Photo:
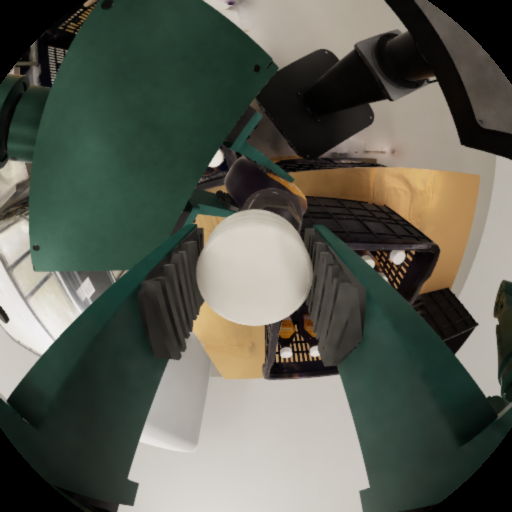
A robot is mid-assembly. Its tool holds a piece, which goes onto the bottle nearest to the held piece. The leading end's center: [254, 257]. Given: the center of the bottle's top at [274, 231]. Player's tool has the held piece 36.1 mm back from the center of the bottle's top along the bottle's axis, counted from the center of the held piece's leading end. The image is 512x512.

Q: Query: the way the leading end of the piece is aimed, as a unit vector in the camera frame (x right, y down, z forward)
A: [0.00, -0.40, 0.92]
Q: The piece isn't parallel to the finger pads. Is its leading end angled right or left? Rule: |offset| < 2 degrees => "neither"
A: neither
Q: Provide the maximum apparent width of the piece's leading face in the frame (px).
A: 96
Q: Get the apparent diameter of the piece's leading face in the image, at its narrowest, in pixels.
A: 88
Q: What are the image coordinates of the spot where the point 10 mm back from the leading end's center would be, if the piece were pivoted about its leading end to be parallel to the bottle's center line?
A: [254, 272]
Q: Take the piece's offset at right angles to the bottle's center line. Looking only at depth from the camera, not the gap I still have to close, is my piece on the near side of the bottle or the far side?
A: It's on the near side.
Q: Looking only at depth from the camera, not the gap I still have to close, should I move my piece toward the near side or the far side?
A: Toward the far side.
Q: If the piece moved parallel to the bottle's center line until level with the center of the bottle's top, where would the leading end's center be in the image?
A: [256, 221]
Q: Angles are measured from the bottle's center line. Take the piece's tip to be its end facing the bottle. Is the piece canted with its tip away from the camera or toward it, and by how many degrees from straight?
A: Tip away from the camera, 7°
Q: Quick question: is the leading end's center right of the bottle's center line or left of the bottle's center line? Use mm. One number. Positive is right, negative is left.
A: -9.2
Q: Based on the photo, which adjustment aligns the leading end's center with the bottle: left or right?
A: Right
